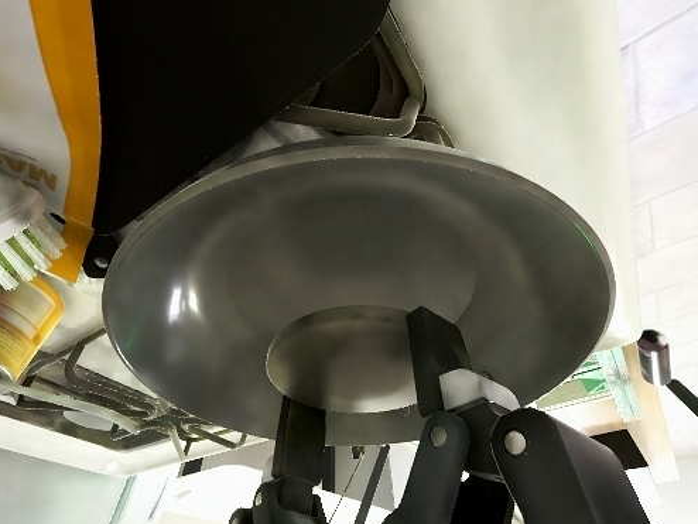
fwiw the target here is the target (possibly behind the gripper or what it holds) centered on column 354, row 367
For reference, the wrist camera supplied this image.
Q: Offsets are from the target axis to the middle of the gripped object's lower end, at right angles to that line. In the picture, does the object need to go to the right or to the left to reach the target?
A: It needs to go to the left.
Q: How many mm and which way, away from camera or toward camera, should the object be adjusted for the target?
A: 10 mm away from the camera.
